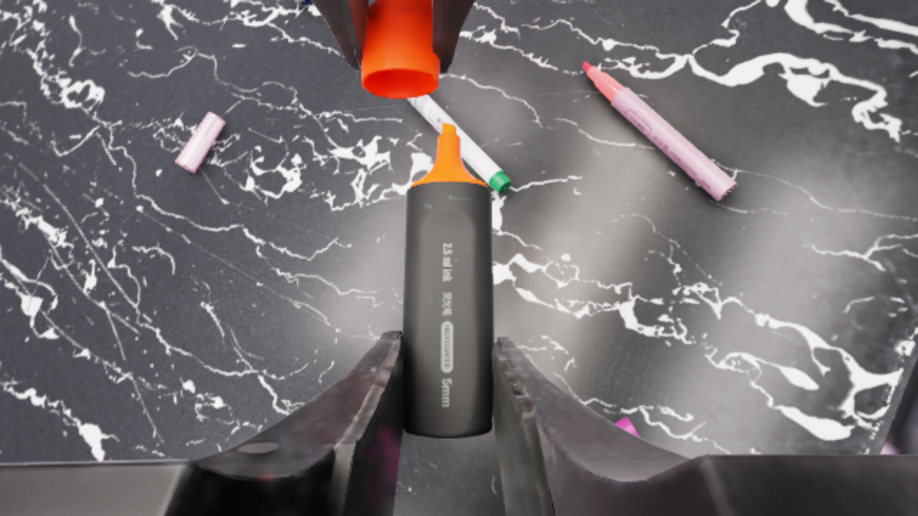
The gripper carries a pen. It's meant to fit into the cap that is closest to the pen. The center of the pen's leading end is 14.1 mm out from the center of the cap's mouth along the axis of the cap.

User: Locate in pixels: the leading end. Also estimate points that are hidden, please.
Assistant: (449, 122)
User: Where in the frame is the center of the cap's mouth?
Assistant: (400, 84)
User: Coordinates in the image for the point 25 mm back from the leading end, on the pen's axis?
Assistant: (448, 187)
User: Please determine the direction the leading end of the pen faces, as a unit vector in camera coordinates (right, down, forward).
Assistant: [0.00, -0.93, 0.36]
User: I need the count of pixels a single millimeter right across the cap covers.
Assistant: 2.9
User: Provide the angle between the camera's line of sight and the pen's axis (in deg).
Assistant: 54.1
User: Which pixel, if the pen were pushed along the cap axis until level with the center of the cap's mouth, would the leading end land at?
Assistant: (449, 87)
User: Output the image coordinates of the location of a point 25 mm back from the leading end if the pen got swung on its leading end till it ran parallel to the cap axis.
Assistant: (448, 189)
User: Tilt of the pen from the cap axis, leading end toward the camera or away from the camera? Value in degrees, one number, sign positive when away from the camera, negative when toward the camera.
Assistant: 3.0
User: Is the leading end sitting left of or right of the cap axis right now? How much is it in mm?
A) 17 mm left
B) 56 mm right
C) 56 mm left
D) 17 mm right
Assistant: D
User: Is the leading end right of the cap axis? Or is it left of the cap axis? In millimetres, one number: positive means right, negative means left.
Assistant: 17
